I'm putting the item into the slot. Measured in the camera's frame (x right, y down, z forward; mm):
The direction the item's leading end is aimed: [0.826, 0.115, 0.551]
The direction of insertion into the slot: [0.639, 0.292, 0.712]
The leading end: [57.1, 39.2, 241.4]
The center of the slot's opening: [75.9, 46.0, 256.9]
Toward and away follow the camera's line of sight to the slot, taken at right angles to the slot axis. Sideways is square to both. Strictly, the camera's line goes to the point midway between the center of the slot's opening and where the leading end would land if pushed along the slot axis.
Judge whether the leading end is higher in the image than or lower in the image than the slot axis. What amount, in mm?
lower, 1.3 mm
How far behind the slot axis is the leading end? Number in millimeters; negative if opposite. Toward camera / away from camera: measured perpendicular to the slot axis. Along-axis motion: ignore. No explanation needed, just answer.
3.5
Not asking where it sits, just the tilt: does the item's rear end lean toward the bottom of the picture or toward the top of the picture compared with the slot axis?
down
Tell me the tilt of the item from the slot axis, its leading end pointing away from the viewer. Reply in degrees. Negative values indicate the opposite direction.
-12
